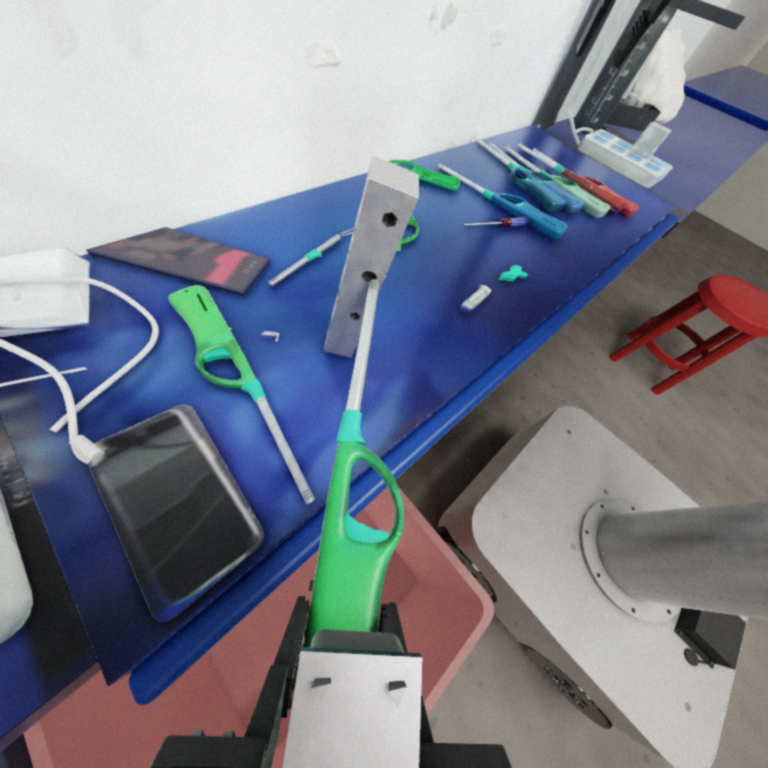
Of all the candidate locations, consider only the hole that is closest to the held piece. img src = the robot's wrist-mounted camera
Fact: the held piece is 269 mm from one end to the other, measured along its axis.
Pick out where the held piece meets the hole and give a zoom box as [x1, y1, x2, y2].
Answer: [320, 230, 420, 330]
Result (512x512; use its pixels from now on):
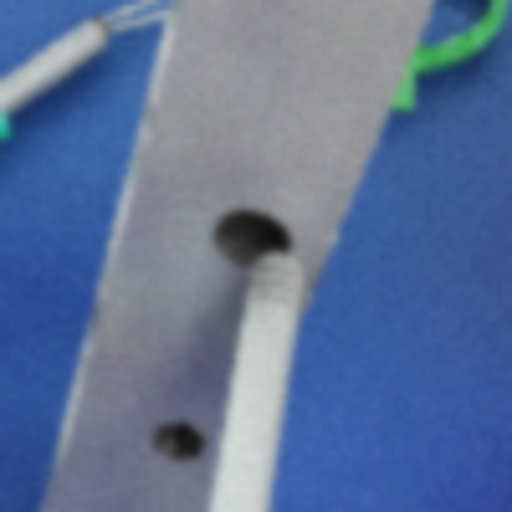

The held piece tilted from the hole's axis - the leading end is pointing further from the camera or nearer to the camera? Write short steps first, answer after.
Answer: Leading end at [280, 265]
30 mm back along its center line: [259, 423]
If it were straight, that would be at [262, 410]
The difference has a component of 13.3 px further from the camera
At about 4.91 px/mm, that's 13.3 / 4.91 = 2.7 mm
Its rear end leans asin(2.7 / 30) = 5° that way, so its leading end points nearer to the camera
Final answer: Nearer

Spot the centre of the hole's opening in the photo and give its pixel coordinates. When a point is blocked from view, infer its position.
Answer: [252, 238]

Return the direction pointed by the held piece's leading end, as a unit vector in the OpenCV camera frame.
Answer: [0.09, -0.91, 0.42]

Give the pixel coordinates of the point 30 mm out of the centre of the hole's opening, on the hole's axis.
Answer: [233, 382]

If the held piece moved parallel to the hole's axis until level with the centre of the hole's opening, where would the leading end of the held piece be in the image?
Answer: [281, 252]
